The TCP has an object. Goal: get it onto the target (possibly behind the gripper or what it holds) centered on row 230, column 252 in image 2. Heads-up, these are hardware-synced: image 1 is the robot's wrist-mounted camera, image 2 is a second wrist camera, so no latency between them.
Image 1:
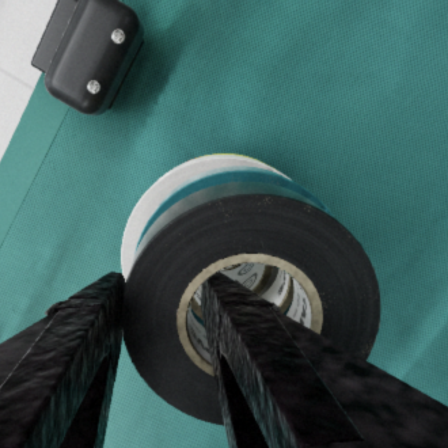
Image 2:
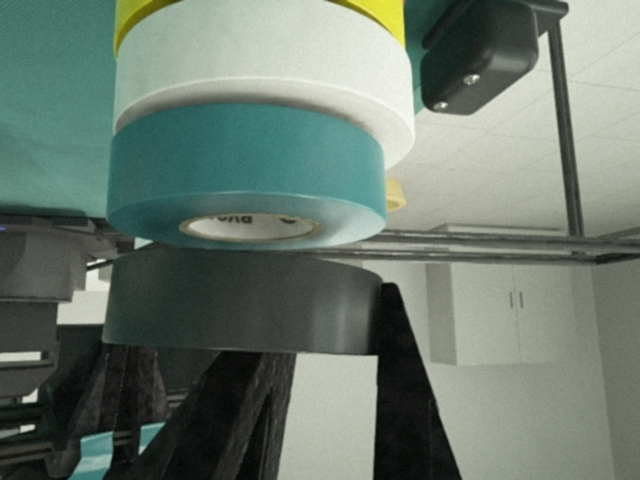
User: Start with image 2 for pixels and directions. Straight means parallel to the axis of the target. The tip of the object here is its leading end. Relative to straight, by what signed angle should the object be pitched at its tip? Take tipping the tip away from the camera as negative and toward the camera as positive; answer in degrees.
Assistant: +2°

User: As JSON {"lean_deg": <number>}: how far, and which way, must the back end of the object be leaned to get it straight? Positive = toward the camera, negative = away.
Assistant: {"lean_deg": -2}

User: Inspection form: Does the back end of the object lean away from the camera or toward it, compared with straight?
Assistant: The back end leans 2° toward the camera.

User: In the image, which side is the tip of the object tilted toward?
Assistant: Right

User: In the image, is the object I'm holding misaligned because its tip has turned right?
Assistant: Yes

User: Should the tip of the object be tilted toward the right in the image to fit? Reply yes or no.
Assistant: no
